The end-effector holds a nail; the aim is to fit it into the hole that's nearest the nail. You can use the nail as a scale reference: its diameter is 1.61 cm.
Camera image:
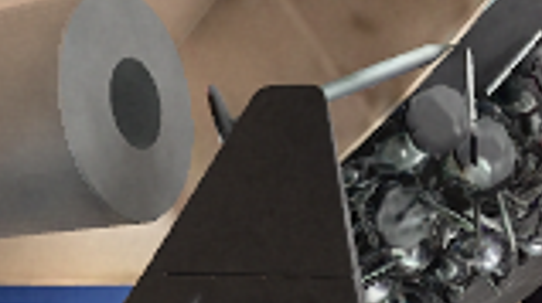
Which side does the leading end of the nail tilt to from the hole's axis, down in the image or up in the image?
Down
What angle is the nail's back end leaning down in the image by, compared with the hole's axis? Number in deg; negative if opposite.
-11.8
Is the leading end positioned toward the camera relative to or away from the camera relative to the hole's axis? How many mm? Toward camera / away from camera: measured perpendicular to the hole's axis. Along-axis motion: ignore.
Toward, 8.6 mm
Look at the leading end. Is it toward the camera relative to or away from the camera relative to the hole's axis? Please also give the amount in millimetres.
Toward, 8.6 mm
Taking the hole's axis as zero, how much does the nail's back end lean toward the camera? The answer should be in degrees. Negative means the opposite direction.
-18.5
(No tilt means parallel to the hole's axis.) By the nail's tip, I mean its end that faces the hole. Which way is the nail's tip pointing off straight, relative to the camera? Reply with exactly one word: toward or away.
toward
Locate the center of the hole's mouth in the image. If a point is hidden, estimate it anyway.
(137, 103)
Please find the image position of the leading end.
(219, 133)
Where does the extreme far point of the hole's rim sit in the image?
(160, 100)
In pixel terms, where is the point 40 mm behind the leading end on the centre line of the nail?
(451, 45)
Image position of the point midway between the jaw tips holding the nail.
(287, 95)
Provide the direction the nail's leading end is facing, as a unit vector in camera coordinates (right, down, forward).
[-0.93, 0.35, 0.04]
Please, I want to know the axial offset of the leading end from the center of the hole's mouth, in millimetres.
19.4 mm
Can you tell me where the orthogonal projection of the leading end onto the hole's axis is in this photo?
(233, 87)
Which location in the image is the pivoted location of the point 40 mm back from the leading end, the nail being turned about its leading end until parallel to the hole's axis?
(470, 96)
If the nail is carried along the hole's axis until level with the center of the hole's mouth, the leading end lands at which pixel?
(118, 148)
